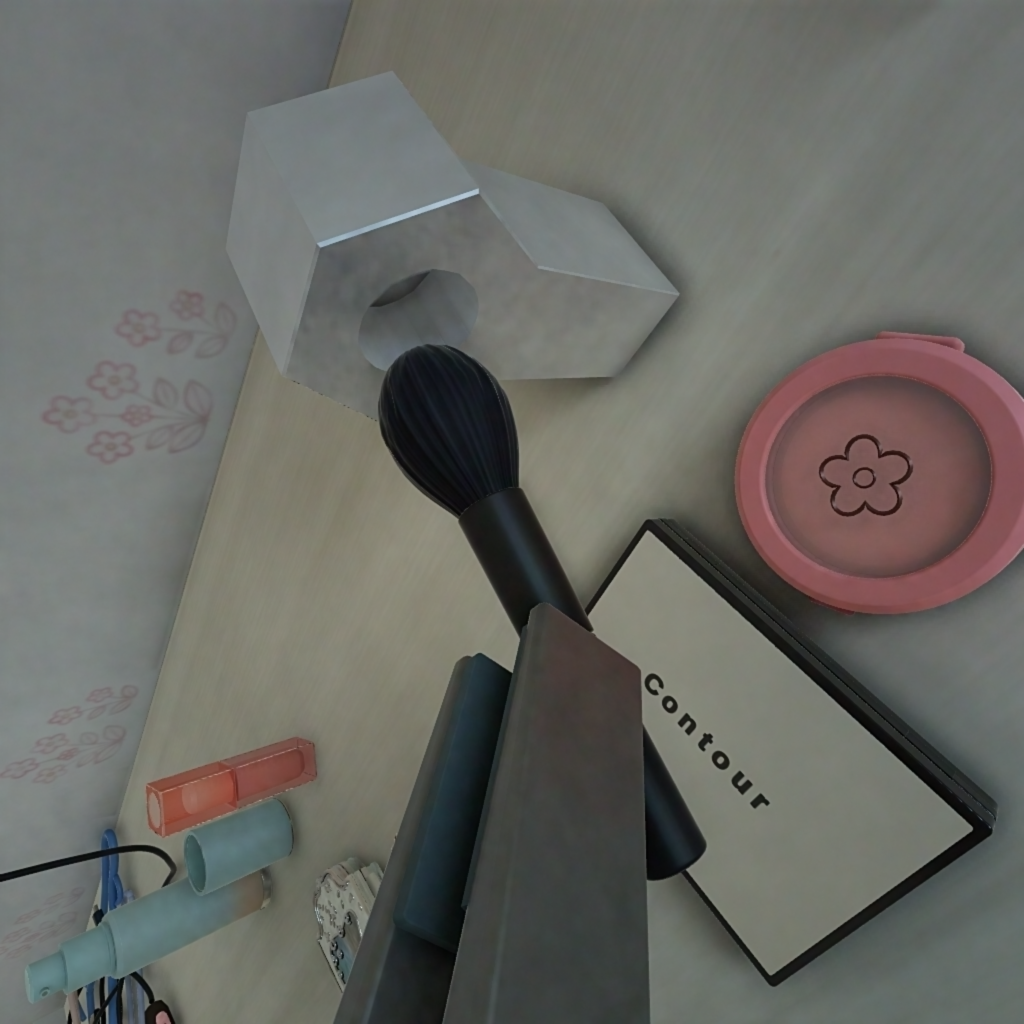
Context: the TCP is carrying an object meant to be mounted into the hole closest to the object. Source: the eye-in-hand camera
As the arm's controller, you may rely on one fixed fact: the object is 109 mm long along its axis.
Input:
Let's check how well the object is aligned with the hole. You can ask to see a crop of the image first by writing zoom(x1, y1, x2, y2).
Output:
zoom(200, 200, 710, 710)
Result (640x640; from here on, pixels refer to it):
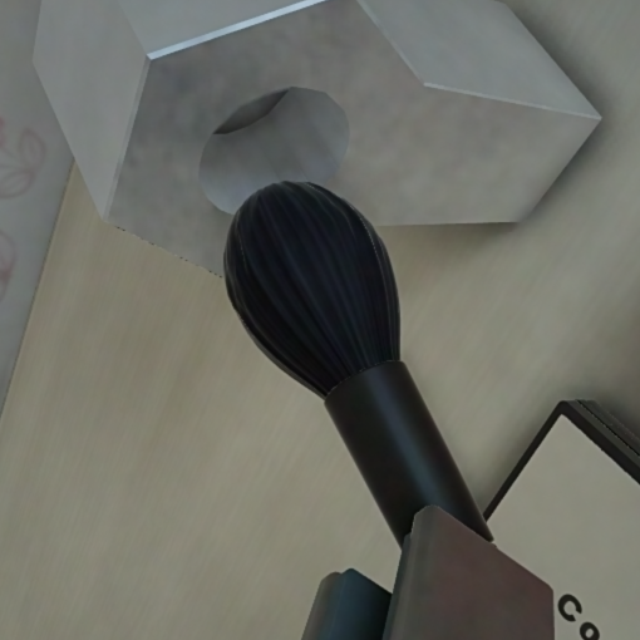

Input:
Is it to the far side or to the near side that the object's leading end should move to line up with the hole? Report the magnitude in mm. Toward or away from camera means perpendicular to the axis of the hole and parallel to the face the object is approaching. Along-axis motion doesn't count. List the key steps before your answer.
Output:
Leading end at (267, 198), hole at (277, 156)
Gap along the axis ≈ 4.9 mm
Pushed straight in, it lands at (256, 178)
Its miss has a component of 8.5 px to the far side
Scale that way ≈ 3.97 px/mm
Offset = 8.5 / 3.97 = 2.1 mm
Answer: Near side, 2.1 mm

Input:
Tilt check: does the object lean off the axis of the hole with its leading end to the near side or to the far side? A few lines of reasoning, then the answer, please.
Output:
If it were straight, the object would be seen about 51° from end-on
It's seen about 58° from end-on
Its tail end leans 58 - 51 = 7° to the far side, so its leading end points to the near side
Answer: Near side
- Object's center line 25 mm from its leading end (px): (329, 317)
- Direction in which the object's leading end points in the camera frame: [-0.45, -0.85, 0.28]
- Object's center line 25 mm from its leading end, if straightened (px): (329, 307)
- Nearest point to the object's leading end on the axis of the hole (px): (288, 176)
